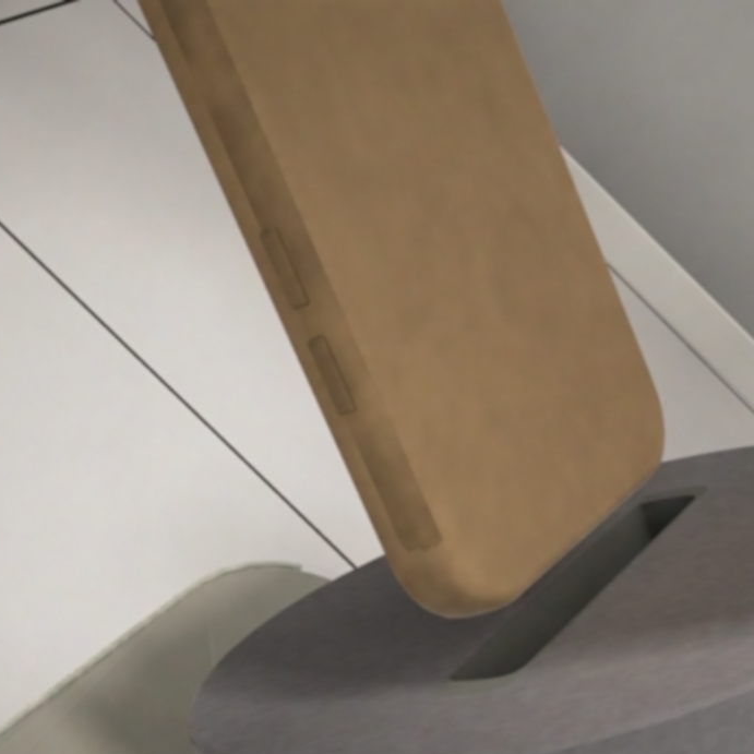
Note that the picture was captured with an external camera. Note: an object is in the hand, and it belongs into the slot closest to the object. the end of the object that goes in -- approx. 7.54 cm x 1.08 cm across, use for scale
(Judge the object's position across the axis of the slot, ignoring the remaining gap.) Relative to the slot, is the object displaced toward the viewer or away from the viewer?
Toward the viewer
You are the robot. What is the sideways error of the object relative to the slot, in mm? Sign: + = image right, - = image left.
-1 mm
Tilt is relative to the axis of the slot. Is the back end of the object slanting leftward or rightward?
It slants leftward.
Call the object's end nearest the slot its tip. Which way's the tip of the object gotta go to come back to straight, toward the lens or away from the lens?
Away
